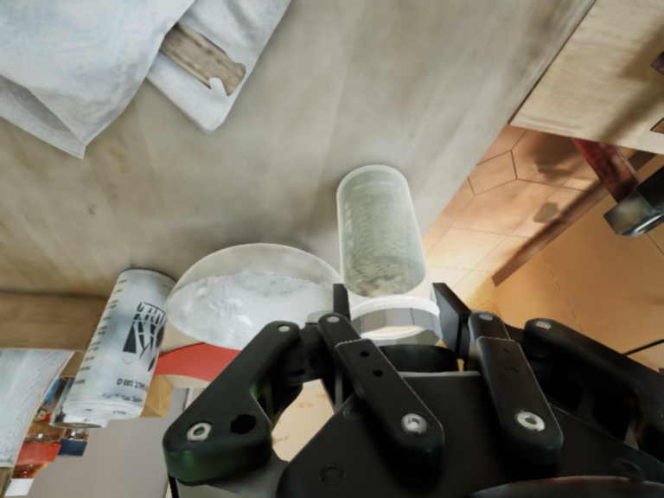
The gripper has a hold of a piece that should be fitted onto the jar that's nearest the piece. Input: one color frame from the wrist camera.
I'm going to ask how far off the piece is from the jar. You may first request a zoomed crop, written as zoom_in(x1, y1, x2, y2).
zoom_in(320, 260, 510, 450)
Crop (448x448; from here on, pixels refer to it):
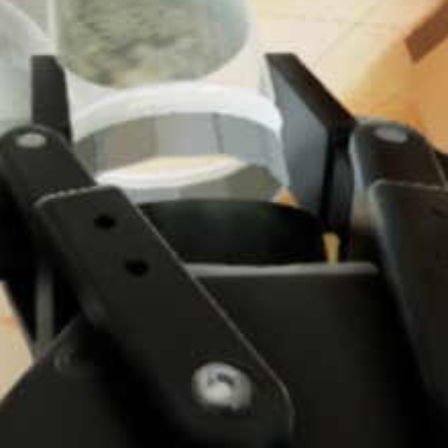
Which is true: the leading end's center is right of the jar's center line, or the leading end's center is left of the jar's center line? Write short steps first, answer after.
Leading end at (183, 236), jar at (174, 198)
Gap along the axis ≈ 7.8 mm
Pushed straight on, it lands at (177, 196)
Its miss has a component of 3.9 px right
Scale that way ≈ 5.09 px/mm
Offset = 3.9 / 5.09 = 0.8 mm
Final answer: right
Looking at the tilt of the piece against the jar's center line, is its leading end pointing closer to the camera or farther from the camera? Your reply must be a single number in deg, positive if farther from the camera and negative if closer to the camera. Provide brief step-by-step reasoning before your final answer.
Leading end at (183, 236)
10 mm back along its center line: (190, 292)
If it were straight, that would be at (192, 291)
The difference has a component of 0.7 px farther from the camera
At about 1.32 px/mm, that's 0.7 / 1.32 = 0.5 mm
Its rear end leans asin(0.5 / 10) = 3° that way, so its leading end points closer to the camera
Final answer: -3
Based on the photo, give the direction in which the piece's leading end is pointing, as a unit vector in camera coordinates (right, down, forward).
[-0.01, -0.84, 0.55]
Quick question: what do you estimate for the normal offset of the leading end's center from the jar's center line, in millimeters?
0.9 mm
